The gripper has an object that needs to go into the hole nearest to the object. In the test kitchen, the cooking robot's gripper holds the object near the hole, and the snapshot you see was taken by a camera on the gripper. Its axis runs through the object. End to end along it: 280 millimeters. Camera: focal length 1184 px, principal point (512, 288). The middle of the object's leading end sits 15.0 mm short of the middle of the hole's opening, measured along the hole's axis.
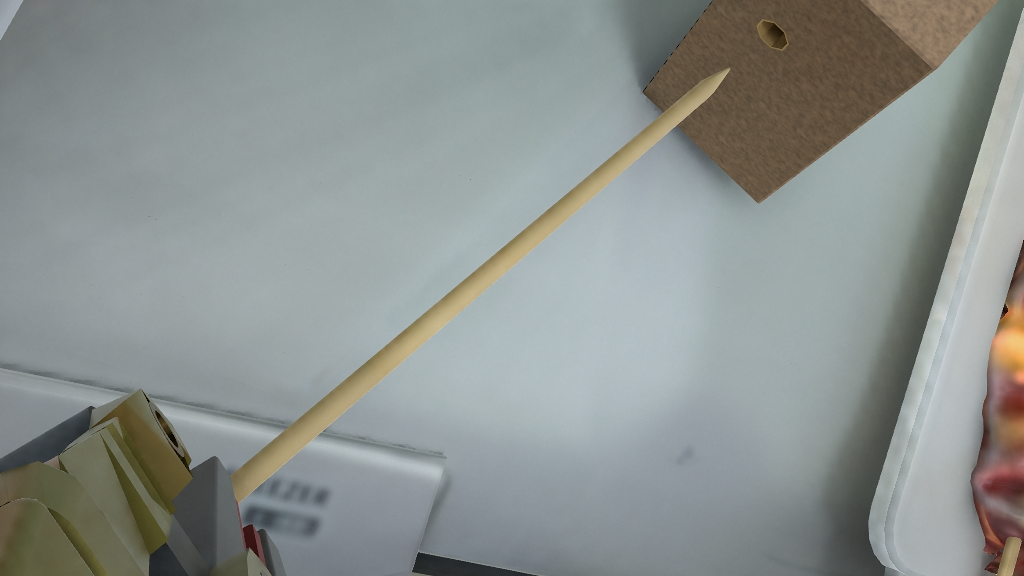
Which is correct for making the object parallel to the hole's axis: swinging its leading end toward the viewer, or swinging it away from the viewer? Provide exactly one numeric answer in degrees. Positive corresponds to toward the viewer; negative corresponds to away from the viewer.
22

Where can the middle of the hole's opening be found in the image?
(772, 35)

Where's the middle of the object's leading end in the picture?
(729, 68)

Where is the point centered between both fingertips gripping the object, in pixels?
(179, 554)

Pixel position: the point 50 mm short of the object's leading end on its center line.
(623, 159)

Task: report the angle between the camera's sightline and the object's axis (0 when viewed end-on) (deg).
36°

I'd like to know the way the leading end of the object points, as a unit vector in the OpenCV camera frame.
[0.58, -0.51, 0.63]

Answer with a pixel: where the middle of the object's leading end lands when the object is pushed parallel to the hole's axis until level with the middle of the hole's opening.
(766, 30)

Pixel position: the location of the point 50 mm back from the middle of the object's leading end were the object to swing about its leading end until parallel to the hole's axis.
(597, 202)

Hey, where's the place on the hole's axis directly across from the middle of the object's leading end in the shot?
(735, 72)
